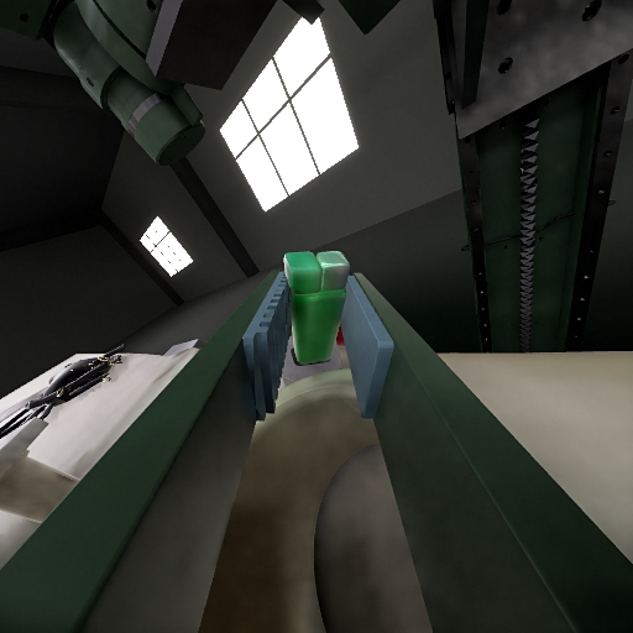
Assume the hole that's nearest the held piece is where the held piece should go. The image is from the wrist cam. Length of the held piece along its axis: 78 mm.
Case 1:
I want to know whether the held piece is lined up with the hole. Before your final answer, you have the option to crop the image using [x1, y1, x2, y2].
[240, 280, 390, 430]
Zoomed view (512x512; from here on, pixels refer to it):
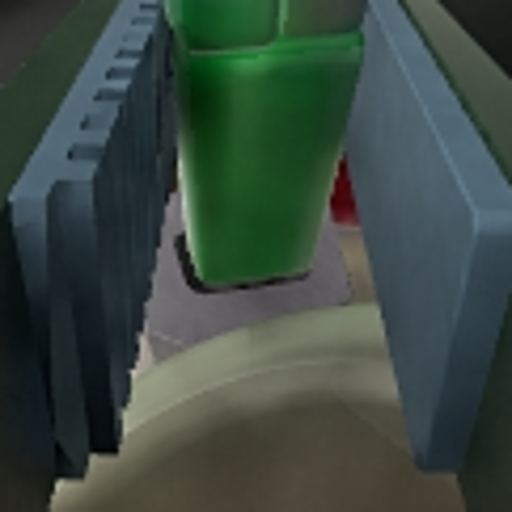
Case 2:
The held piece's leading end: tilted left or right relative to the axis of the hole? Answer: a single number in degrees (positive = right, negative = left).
-1
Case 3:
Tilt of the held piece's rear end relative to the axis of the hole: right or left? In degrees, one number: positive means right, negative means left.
1
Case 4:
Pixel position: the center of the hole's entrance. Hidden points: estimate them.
[242, 256]
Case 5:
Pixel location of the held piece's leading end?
[249, 258]
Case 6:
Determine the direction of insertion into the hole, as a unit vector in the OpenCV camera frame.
[-0.04, 0.56, 0.83]
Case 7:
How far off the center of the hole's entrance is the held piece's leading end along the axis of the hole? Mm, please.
3.6 mm
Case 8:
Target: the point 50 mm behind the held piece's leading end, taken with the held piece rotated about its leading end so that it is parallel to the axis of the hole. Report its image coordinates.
[260, 105]
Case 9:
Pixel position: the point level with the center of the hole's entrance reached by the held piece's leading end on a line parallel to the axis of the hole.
[248, 266]
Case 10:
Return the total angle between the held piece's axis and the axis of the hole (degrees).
1°
